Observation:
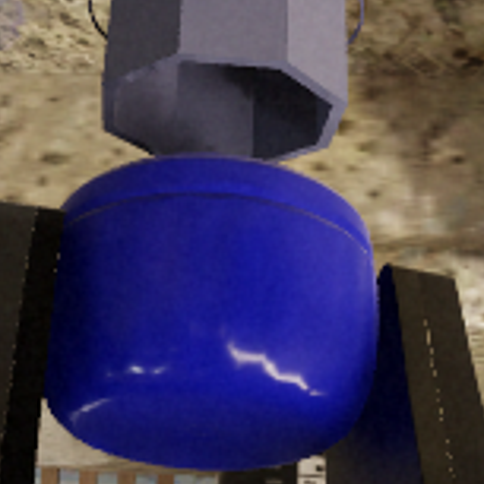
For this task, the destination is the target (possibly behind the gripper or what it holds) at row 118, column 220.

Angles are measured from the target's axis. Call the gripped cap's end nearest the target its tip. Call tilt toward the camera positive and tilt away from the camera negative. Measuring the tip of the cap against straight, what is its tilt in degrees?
-8.6°
